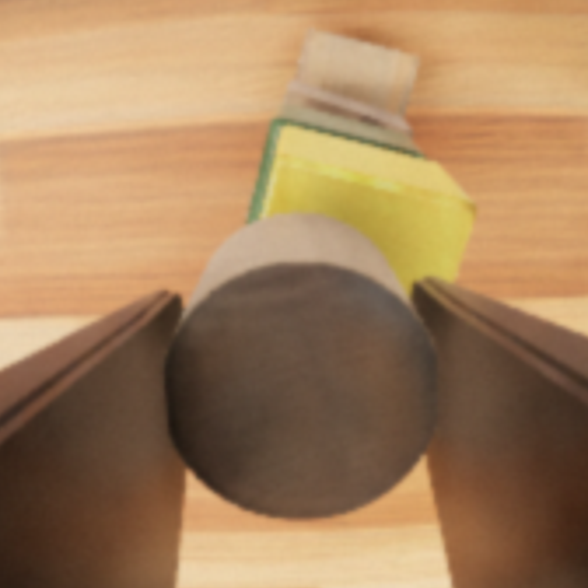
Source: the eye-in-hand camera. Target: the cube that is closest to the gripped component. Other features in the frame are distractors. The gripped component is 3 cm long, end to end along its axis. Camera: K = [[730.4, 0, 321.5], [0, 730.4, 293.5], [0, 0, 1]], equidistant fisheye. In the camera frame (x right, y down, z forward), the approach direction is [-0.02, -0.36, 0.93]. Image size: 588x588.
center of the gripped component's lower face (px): (298, 313)
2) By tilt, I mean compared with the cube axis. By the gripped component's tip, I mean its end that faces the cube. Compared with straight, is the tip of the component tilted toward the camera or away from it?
The tip is tilted 5.9° away from the camera.
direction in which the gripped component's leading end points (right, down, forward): [-0.04, -0.26, 0.96]
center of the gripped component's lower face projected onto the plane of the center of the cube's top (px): (298, 307)
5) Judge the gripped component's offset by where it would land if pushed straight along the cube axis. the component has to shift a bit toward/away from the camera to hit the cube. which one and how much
toward, 3.6 mm
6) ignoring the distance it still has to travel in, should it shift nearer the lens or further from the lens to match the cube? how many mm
nearer the lens, 3.6 mm
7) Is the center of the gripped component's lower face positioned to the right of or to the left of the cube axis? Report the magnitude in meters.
left, 0.0077 m
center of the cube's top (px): (352, 279)
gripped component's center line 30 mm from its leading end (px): (301, 401)
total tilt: 6.1°
